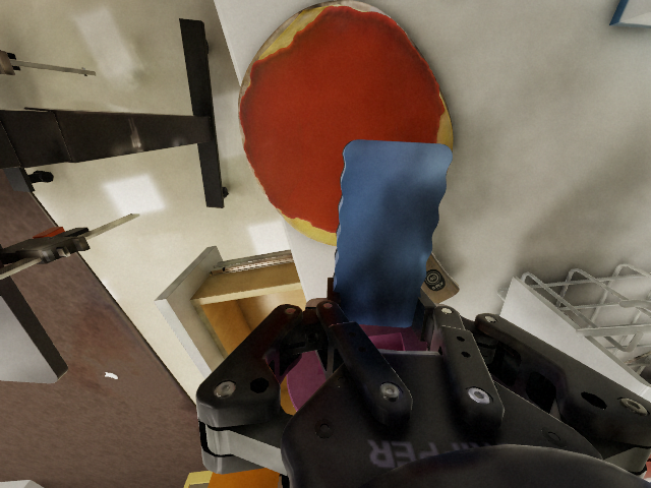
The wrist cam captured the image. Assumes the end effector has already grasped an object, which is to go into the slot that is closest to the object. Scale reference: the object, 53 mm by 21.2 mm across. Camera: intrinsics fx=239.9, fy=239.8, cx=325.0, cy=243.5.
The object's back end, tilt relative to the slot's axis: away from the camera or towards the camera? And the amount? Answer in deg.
5.4° away
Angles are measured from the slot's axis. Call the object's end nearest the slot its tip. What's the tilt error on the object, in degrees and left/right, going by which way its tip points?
16.6° left
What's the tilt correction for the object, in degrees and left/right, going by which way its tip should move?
16.6° right
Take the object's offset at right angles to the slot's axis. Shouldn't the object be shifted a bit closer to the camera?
Yes
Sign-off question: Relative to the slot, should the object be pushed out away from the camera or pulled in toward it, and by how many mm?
In toward the camera, 14 mm
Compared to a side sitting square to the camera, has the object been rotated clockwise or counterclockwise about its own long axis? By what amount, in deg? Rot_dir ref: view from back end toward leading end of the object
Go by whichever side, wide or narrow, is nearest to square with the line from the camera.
11.7° counterclockwise
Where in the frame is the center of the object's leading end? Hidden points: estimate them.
[370, 315]
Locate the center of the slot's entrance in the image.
[360, 352]
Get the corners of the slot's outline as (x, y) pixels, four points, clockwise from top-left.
[320, 342], [400, 332], [409, 365], [316, 374]
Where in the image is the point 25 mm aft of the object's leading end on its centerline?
[374, 282]
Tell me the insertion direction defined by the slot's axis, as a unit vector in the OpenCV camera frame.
[0.24, 0.87, 0.44]
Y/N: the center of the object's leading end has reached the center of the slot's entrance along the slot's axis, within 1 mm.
no
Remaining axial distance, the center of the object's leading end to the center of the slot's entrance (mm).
15 mm
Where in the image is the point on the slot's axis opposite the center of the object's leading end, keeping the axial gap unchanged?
[356, 335]
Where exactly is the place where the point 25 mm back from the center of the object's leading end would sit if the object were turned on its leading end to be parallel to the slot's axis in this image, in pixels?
[364, 285]
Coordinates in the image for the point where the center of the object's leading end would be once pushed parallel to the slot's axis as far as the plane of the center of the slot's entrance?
[373, 331]
